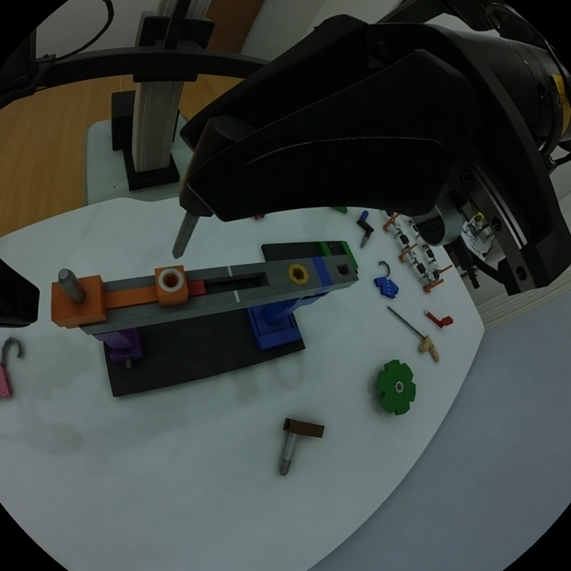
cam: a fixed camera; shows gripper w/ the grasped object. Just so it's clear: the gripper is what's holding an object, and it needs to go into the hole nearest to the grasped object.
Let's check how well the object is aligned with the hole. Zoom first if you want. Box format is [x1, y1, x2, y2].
[110, 210, 210, 310]
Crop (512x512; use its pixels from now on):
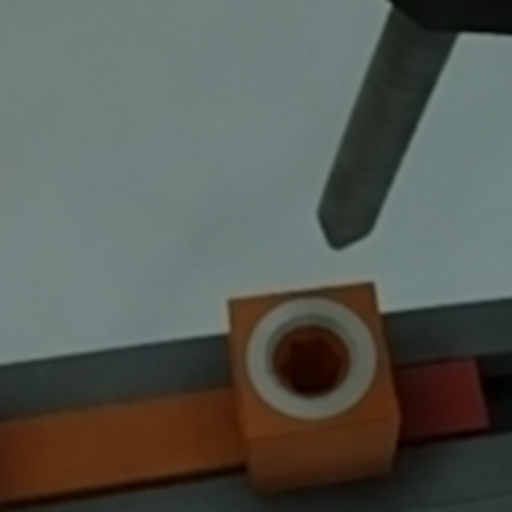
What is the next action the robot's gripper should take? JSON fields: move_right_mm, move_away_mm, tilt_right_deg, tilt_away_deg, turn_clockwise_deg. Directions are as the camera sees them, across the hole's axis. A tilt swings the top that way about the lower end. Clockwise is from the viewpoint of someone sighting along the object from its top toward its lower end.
{"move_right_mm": -1.9, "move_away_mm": -0.3, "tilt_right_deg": -9, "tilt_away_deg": -2, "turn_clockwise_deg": 0}
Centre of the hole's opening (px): [311, 356]
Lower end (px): [336, 243]
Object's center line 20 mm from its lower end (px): [383, 120]
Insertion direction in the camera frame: [-0.42, 0.42, 0.81]
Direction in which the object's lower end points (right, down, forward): [-0.54, 0.43, 0.72]
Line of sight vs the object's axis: 34 deg
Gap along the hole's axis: 24.6 mm
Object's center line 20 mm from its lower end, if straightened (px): [348, 120]
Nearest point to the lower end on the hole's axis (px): [317, 244]
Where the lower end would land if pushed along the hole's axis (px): [327, 355]
